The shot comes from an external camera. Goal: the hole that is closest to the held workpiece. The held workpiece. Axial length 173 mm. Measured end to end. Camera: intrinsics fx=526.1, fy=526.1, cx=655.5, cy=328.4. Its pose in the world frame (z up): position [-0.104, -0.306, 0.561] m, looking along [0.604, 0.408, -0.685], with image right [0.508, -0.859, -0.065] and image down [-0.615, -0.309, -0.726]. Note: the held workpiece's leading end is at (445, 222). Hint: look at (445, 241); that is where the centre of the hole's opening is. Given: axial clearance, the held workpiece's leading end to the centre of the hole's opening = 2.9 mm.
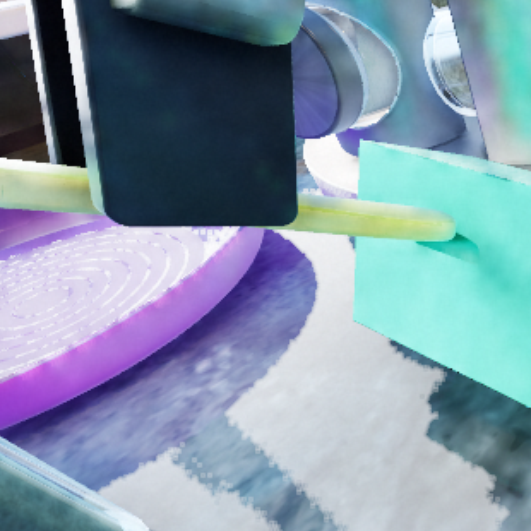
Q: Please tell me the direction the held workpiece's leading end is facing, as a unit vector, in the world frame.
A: [0.83, -0.04, -0.55]
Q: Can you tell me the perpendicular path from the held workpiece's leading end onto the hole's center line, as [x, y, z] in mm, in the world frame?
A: [-2.6, 2.9, -4.5]
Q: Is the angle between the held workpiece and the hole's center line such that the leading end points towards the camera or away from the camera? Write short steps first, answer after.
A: If it were straight, the held workpiece would be seen about 50° from end-on
It's seen about 51° from end-on
Its tail end leans 51 - 50 = 1° away from the camera, so its leading end points towards the camera
So: towards
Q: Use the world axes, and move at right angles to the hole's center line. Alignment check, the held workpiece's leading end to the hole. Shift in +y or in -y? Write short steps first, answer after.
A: Move down in the image ≈ 4.4 mm, along [-0.49, -0.24, -0.84]
Move away from the camera ≈ 4.0 mm, along [-0.12, 0.97, -0.20]
y: 4.4 × -0.24 + 4.0 × 0.97 = 2.8 mm
So: +y
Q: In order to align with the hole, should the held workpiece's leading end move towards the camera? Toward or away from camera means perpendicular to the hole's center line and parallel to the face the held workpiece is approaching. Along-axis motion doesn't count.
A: no
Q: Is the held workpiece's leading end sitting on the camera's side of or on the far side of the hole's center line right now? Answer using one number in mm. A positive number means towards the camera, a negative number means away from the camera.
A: +4.0
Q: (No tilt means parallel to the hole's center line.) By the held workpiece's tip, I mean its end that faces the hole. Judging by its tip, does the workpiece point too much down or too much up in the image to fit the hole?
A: down
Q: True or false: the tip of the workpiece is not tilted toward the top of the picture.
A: True
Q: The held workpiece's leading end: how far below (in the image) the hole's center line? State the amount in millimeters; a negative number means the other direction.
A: -4.4
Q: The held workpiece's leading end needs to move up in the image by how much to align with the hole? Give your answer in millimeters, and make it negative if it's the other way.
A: -4.4
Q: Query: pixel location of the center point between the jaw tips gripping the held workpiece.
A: (174, 205)
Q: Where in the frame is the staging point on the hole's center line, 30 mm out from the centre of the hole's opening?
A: (320, 244)
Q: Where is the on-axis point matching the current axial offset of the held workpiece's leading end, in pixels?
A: (435, 241)
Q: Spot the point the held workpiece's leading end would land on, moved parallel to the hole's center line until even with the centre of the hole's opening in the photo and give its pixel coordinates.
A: (455, 222)
